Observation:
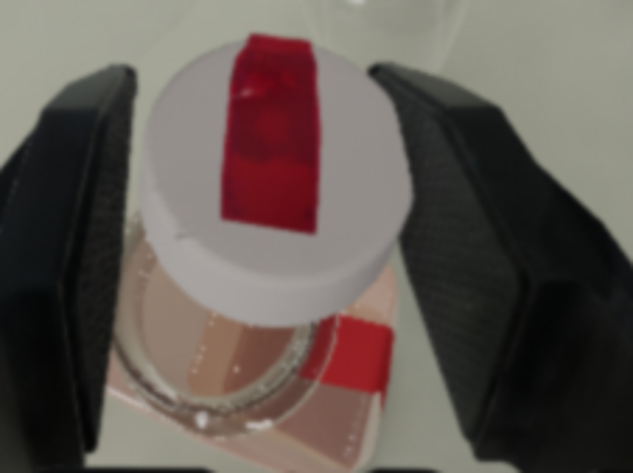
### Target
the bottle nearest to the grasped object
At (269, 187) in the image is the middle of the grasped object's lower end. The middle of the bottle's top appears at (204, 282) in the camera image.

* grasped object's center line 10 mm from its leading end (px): (276, 157)
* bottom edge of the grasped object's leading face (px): (278, 328)
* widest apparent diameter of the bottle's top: 234 px
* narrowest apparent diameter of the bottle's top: 212 px
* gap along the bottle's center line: 10.2 mm
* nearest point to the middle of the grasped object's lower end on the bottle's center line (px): (188, 267)
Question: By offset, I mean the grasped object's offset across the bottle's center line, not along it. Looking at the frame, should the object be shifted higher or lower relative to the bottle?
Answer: Lower
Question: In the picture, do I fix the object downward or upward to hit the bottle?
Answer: Fix it downward in the picture.
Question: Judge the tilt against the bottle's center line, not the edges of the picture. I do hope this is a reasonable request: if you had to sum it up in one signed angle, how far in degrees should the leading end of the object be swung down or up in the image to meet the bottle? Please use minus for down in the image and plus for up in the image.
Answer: +4.9°
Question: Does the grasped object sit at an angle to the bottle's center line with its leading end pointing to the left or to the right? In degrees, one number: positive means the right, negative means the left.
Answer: -14.2
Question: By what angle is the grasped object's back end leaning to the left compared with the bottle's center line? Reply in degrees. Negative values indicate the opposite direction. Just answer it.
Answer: -14.2
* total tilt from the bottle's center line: 15.1°
